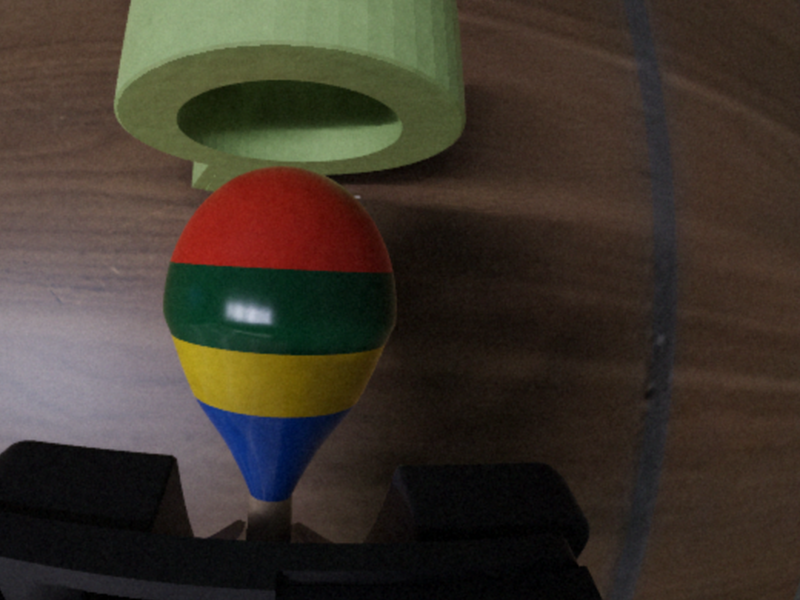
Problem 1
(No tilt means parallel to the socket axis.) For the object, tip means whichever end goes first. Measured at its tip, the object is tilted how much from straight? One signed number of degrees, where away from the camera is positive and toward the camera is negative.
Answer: -7.4°
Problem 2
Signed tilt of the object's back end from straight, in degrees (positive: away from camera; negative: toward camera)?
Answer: +7.4°
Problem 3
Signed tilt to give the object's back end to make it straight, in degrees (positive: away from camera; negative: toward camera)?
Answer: -7.4°
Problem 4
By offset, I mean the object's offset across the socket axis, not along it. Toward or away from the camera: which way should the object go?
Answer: Away from the camera
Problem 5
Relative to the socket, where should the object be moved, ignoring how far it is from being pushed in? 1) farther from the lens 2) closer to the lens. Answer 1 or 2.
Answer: 1
